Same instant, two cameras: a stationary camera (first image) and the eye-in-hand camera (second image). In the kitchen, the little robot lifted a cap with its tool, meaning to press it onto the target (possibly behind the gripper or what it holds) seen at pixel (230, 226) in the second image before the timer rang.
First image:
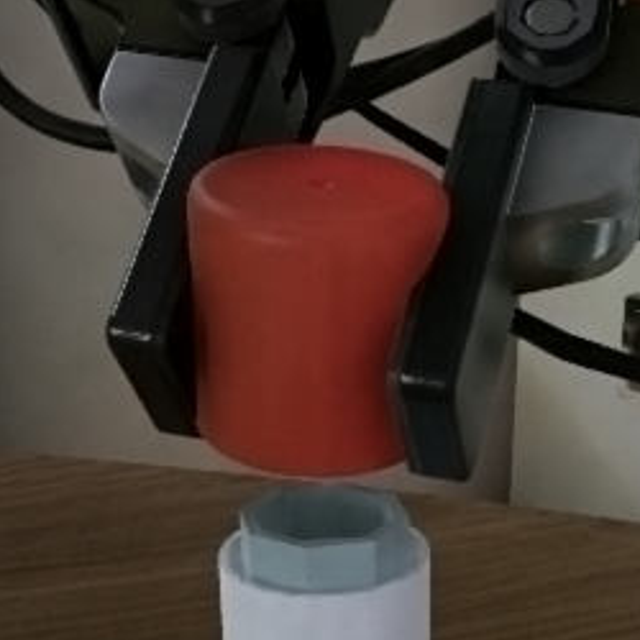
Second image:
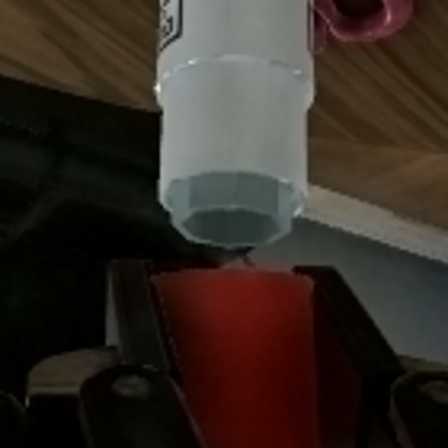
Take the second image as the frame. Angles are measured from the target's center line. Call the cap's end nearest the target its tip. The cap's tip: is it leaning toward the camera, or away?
toward
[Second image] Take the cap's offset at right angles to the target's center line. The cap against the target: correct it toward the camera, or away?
away
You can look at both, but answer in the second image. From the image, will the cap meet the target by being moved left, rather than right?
No
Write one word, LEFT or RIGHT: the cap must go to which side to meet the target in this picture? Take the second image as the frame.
RIGHT
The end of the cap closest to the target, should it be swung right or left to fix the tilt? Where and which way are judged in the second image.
It should be swung right.
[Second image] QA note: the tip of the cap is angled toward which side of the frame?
Left
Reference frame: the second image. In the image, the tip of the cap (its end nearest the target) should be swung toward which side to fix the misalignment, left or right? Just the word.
right
